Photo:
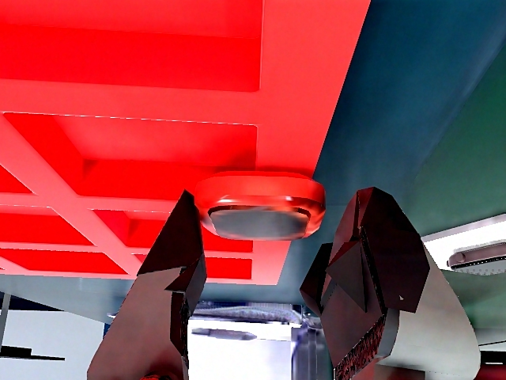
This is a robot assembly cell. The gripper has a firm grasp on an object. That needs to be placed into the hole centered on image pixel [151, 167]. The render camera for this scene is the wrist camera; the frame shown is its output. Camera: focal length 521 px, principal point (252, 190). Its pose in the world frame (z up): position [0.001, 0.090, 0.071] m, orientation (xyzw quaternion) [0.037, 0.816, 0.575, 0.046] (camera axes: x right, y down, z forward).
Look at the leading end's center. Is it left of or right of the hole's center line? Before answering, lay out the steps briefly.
Leading end at (260, 192), hole at (151, 167)
Gap along the axis ≈ 1.1 mm
Pushed straight in, it lands at (260, 188)
Its miss has a component of 110.0 px right
Scale that way ≈ 3.89 px/mm
Offset = 110.0 / 3.89 = 28.3 mm
Final answer: right

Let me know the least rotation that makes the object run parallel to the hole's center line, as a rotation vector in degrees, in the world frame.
[1, 0, 0]

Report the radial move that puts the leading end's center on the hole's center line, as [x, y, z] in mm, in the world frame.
[25.5, -15.8, 0.0]

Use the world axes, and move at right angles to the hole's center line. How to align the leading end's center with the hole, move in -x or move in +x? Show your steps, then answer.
Move right ≈ -28.3 mm, along [-0.98, 0.21, 0.00]
Move away from the camera ≈ -9.9 mm, along [0.21, 0.98, 0.00]
x: -28.3 × -0.98 + -9.9 × 0.21 = 25.7 mm
Final answer: +x

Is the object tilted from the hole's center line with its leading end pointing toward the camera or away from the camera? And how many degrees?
toward, 1°

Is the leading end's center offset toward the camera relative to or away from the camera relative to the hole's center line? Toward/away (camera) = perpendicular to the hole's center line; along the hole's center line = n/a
away

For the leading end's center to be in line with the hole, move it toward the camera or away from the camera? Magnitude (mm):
toward, 9.9 mm

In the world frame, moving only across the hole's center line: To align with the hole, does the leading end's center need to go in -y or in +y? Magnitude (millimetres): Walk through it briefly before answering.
Move right ≈ -28.3 mm, along [-0.98, 0.21, 0.00]
Move away from the camera ≈ -9.9 mm, along [0.21, 0.98, 0.00]
y: -28.3 × 0.21 + -9.9 × 0.98 = -15.6 mm
Final answer: -y, 15.6 mm

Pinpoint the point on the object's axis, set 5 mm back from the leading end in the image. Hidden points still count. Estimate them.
(260, 210)

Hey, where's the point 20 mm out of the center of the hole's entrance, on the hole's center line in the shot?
(143, 247)
